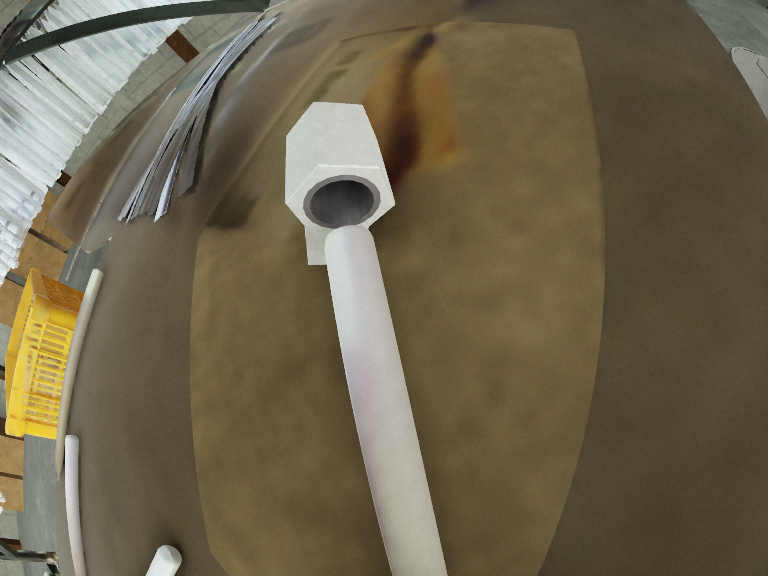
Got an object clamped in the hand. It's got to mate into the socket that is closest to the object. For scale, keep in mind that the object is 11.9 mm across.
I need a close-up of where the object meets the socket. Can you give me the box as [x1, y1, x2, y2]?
[170, 120, 450, 400]
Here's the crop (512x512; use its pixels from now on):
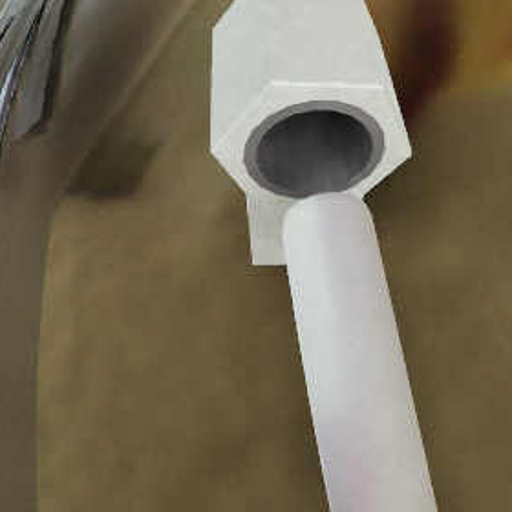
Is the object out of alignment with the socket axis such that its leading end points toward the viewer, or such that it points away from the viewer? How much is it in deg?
Toward, 5°
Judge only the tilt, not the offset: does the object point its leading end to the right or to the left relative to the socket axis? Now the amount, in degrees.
Left, 1°
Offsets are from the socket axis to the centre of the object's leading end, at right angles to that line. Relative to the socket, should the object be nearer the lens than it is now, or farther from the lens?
Farther
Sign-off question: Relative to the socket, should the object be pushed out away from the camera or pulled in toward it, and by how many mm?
Out away from the camera, 0.6 mm
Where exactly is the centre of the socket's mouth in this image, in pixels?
(314, 153)
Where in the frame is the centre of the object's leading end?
(324, 211)
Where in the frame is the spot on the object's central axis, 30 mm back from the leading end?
(368, 435)
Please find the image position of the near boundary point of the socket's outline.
(308, 110)
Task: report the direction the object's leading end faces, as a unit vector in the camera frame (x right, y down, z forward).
[-0.21, -0.90, 0.37]
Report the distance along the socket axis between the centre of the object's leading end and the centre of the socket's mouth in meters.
0.0111 m
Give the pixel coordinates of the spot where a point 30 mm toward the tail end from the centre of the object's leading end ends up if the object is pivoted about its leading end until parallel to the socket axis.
(361, 431)
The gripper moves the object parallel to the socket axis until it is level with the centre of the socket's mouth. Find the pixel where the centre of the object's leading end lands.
(315, 150)
